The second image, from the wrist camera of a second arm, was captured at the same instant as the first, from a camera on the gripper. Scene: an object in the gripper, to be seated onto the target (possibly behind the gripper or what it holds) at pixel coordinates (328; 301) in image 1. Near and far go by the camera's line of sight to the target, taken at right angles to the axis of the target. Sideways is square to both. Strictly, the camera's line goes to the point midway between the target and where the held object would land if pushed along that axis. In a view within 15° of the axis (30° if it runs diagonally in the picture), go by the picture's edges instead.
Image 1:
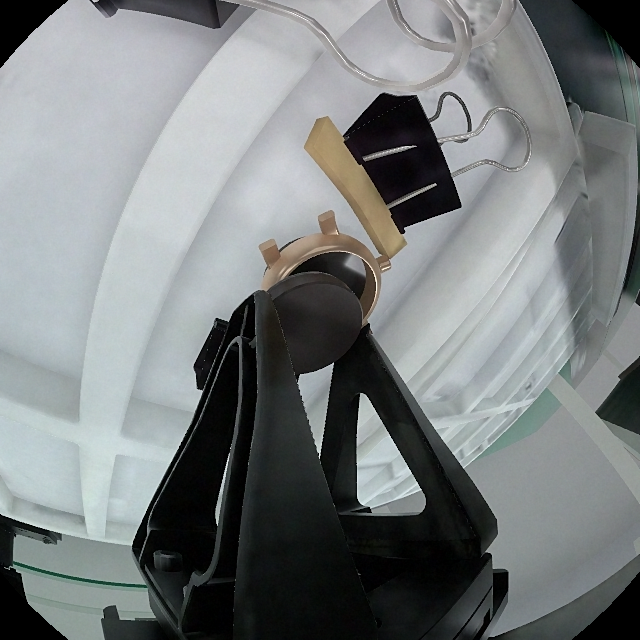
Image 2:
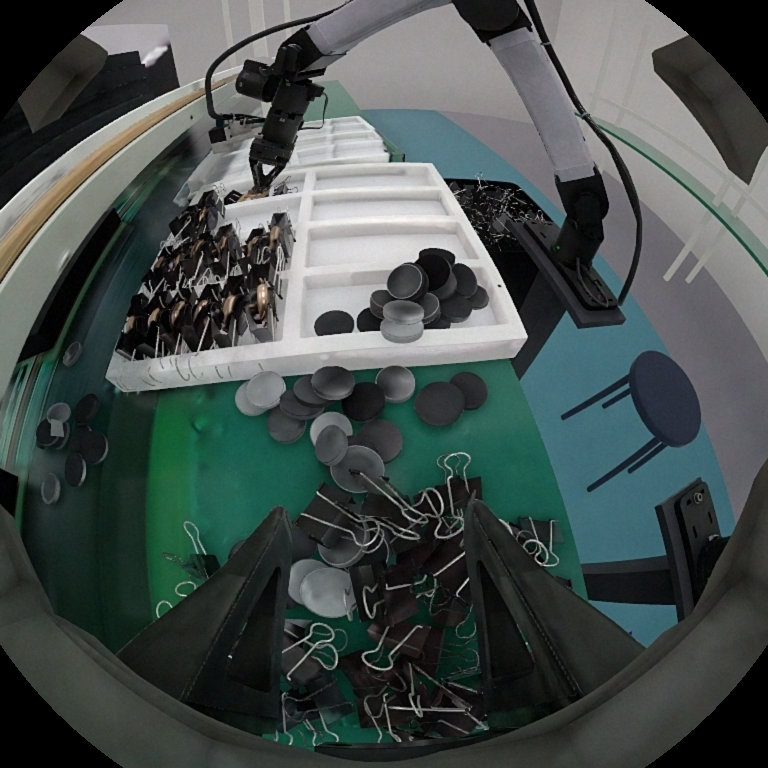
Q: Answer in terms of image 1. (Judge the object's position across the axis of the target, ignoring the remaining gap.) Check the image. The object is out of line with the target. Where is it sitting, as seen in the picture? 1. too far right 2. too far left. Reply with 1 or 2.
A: 2
